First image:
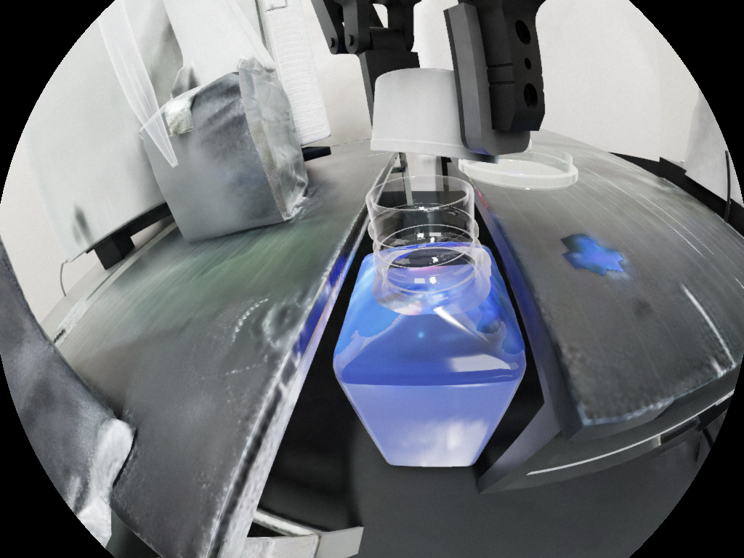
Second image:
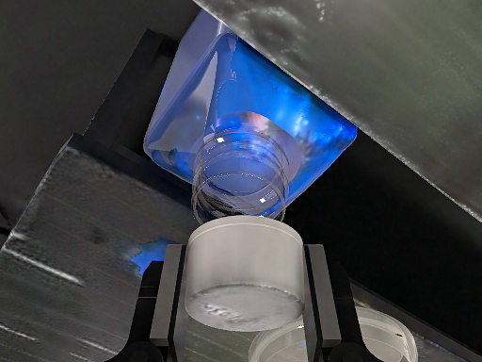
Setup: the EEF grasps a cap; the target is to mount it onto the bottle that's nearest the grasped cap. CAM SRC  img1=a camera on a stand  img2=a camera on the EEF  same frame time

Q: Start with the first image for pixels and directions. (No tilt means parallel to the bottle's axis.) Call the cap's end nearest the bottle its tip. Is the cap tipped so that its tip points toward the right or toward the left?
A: Its tip points toward the left.

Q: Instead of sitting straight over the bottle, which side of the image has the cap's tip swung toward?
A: Left

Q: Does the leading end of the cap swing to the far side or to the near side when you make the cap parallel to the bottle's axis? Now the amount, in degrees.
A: 9 deg to the far side

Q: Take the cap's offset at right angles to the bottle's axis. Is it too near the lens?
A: No

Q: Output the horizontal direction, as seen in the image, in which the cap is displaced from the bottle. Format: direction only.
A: right
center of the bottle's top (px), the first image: x=419, y=188
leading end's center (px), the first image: x=434, y=154
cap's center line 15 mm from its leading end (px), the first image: x=437, y=109
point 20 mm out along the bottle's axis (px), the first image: x=409, y=123
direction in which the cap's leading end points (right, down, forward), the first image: [-0.03, 0.87, 0.49]
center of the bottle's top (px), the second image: x=238, y=210
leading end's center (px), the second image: x=245, y=247
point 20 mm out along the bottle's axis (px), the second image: x=236, y=250
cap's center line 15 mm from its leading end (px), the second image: x=244, y=286
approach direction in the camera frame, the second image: [0.03, -0.60, 0.80]
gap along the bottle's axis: 8.8 mm
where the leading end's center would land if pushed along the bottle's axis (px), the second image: x=245, y=230
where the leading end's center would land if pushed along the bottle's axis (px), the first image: x=437, y=179

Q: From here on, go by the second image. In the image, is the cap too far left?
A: No

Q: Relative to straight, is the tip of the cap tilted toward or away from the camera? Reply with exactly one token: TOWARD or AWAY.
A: TOWARD

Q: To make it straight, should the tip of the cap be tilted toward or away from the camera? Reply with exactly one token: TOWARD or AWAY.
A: AWAY
